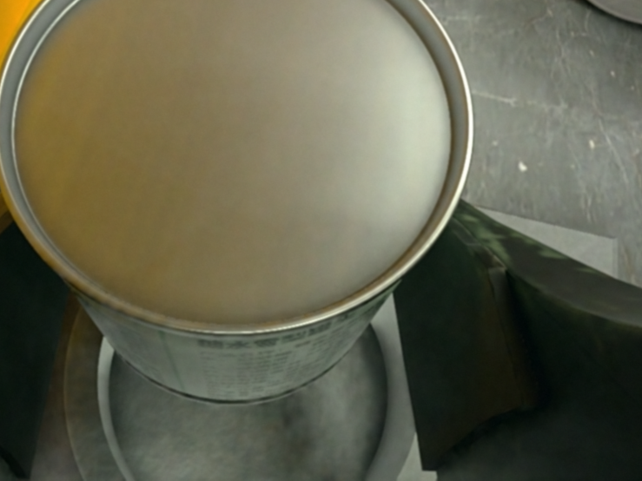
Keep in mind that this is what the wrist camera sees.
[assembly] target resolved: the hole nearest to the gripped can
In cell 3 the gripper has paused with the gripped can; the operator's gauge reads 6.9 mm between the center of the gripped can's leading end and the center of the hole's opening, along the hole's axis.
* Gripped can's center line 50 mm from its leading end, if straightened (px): (256, 166)
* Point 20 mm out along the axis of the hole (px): (274, 359)
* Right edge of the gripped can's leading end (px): (380, 248)
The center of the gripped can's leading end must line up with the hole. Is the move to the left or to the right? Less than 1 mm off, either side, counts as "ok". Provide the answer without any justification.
Right
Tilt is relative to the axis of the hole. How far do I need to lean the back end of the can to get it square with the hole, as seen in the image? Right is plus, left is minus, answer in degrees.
4°
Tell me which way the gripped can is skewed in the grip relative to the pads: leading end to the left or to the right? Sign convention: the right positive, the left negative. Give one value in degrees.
0
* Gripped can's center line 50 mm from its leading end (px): (232, 144)
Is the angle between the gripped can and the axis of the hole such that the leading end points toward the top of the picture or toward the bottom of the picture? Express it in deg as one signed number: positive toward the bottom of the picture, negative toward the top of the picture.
4
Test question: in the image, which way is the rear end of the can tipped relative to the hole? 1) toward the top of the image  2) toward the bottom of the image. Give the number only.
1
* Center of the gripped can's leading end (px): (232, 249)
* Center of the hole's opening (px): (262, 370)
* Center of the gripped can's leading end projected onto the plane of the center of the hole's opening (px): (230, 256)
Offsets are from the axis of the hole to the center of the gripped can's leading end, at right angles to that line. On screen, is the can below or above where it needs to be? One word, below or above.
above
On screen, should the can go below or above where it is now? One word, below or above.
below
